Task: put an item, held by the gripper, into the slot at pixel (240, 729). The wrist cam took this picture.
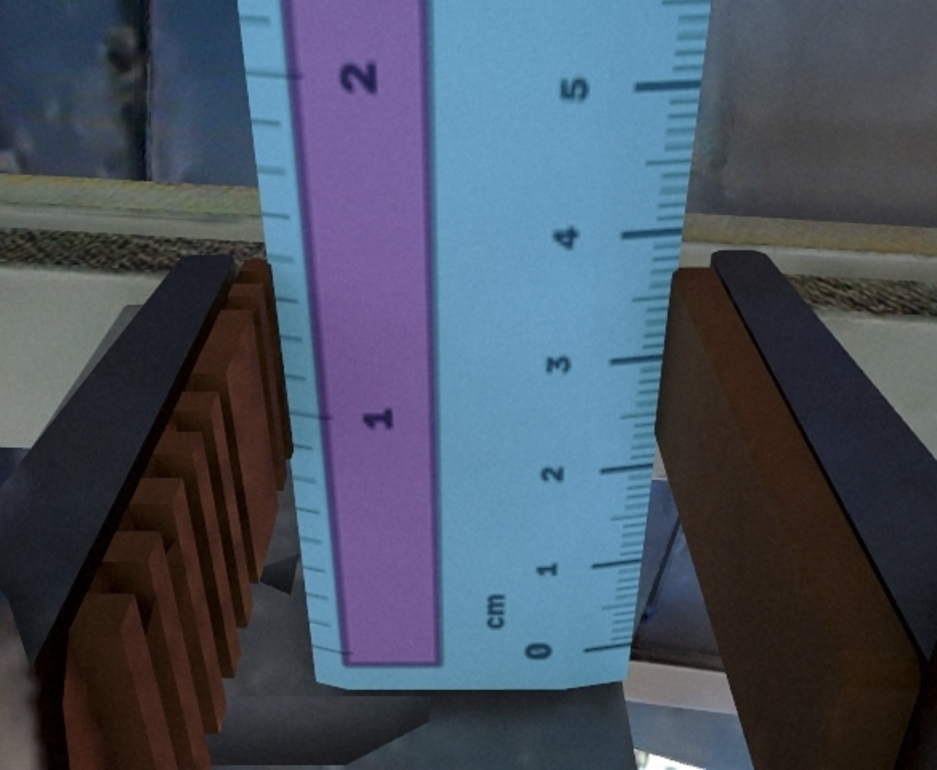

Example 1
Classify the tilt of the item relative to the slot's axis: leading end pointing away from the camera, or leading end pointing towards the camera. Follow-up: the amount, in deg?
0°
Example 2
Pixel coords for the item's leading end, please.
(471, 681)
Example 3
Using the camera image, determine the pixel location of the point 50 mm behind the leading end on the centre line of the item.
(473, 161)
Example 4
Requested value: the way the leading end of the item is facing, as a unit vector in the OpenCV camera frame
[0.00, 0.85, 0.52]
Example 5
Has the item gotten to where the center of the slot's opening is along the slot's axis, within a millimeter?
No
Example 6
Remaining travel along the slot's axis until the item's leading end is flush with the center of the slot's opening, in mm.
3.4 mm
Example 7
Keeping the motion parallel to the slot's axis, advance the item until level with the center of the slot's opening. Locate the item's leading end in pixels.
(471, 706)
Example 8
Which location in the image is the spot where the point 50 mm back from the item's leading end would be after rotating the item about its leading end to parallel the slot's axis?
(471, 160)
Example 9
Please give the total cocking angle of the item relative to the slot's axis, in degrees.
0°
